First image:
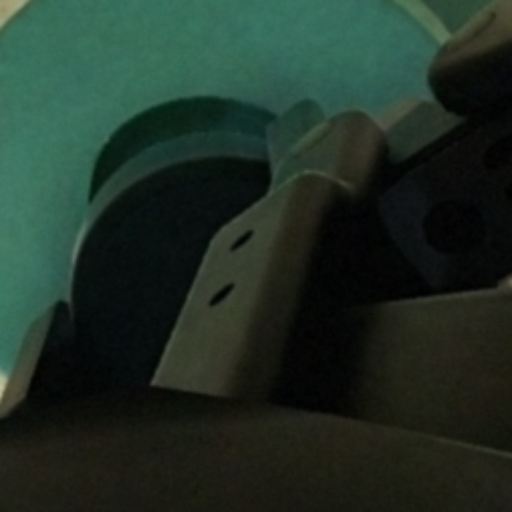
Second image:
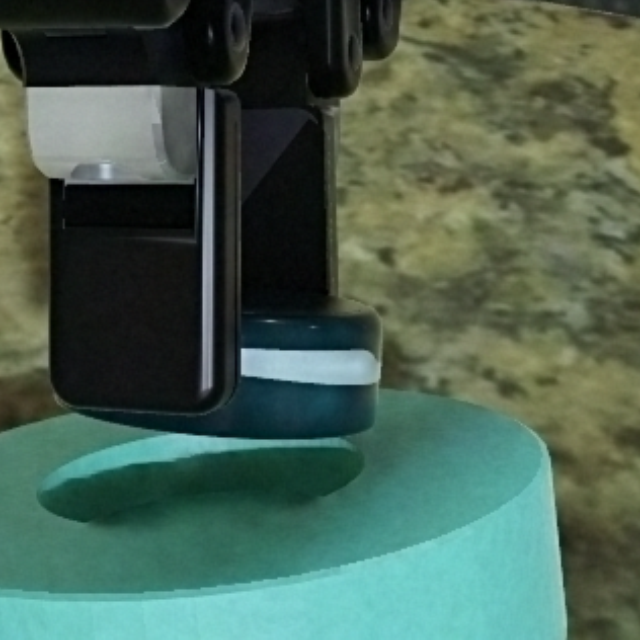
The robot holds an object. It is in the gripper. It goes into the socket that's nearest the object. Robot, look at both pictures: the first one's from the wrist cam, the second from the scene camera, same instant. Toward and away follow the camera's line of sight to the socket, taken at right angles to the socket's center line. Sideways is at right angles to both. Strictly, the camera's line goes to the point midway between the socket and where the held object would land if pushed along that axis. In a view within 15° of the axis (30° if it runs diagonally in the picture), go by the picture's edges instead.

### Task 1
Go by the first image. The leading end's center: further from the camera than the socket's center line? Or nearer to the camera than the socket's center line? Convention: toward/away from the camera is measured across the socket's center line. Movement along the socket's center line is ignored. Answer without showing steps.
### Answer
further

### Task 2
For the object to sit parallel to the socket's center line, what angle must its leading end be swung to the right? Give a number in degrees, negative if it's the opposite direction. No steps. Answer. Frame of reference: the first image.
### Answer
11
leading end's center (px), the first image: (214, 266)
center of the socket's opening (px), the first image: (210, 233)
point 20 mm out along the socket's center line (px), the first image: (187, 281)
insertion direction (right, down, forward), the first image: [0.18, -0.33, 0.93]
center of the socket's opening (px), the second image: (199, 474)
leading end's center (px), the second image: (213, 410)
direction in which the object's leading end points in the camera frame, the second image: [-0.06, 1.00, 0.03]
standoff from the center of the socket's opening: 8.3 mm
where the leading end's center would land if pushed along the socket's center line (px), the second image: (221, 473)
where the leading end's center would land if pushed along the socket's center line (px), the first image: (223, 247)
